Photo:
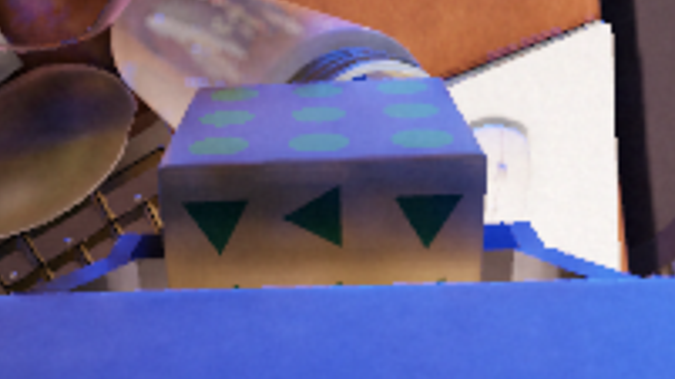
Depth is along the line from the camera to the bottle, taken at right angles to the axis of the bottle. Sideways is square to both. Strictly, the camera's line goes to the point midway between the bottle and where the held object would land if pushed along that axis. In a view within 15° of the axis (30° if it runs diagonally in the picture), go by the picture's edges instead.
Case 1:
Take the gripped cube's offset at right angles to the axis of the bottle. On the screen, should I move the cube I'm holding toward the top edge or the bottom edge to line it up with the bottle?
top
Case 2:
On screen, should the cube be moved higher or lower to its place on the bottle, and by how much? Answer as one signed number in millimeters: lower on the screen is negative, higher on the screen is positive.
+16.1 mm
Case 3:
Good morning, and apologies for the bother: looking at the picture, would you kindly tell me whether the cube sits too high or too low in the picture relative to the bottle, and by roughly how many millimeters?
Too low, by 16.1 mm
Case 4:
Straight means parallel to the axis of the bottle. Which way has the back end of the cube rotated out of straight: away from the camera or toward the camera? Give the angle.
Toward the camera, 20.3°
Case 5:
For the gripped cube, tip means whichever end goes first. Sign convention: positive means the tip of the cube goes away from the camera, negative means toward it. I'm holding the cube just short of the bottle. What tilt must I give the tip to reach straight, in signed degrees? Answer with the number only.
-20.3
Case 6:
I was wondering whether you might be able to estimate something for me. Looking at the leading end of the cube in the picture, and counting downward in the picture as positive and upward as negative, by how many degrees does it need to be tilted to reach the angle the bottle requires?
+14.9°
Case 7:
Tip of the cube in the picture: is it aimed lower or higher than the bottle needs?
higher
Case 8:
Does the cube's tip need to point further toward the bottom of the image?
Yes
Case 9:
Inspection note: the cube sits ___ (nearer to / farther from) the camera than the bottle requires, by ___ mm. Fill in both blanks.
Nearer to, 22.7 mm
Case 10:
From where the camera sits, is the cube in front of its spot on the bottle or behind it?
in front
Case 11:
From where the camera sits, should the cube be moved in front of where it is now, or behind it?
behind
